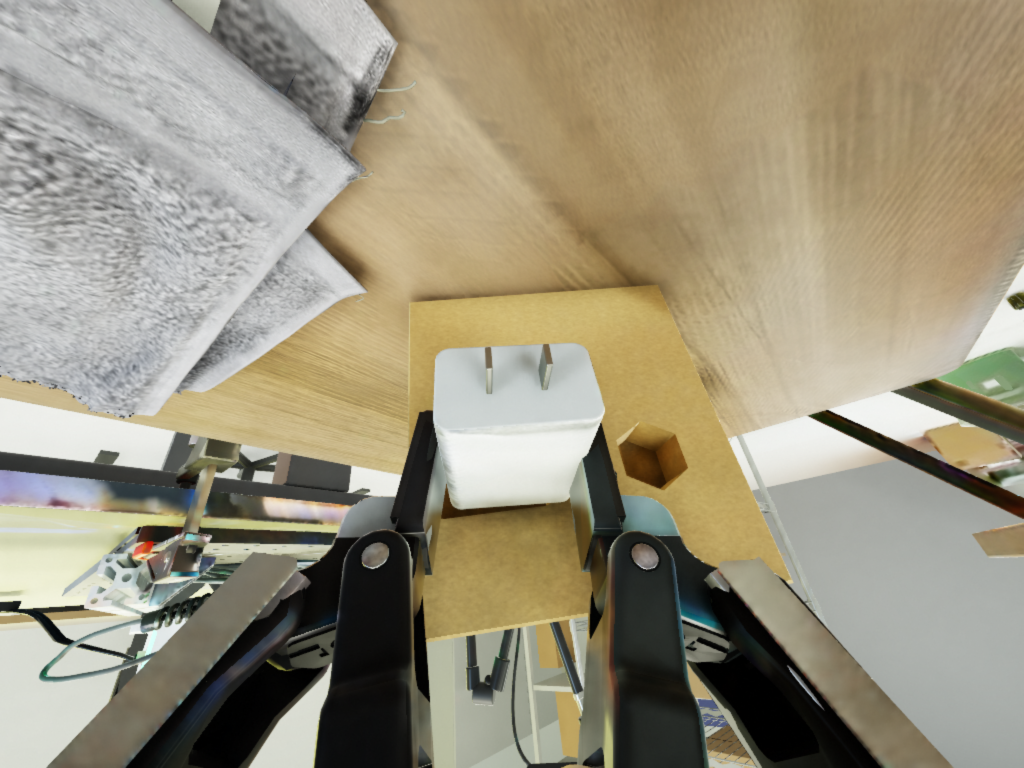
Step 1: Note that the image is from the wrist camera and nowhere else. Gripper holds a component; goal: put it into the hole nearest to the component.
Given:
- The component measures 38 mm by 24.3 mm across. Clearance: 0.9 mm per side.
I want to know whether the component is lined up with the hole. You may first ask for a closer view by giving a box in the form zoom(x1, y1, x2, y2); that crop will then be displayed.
zoom(310, 310, 570, 570)
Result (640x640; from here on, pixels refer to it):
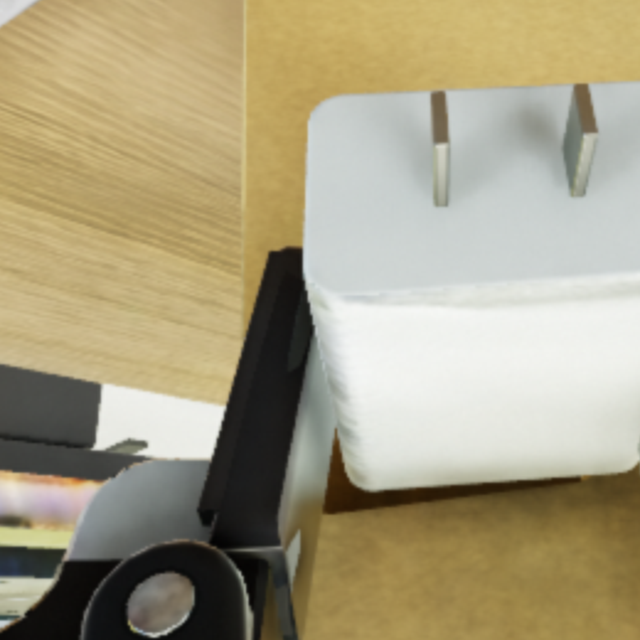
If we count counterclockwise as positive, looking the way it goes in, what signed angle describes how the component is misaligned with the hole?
-3°
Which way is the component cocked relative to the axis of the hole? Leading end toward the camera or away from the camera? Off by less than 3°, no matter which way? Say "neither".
toward
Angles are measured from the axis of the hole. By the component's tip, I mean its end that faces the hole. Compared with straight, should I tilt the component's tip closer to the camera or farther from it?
Farther from the camera.
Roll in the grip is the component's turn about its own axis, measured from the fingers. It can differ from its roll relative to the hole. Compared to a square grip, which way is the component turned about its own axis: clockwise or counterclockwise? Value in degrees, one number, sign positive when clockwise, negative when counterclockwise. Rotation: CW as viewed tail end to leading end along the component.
-5
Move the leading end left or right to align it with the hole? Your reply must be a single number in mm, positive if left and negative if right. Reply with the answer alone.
6
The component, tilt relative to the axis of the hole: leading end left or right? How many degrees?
0°
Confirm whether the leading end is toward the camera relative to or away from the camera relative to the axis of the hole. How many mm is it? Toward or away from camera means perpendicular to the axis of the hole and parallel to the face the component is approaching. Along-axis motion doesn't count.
0 mm
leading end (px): [488, 395]
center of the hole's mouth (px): [445, 401]
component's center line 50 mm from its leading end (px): [503, 163]
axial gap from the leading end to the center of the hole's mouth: 5 mm
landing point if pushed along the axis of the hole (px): [487, 405]
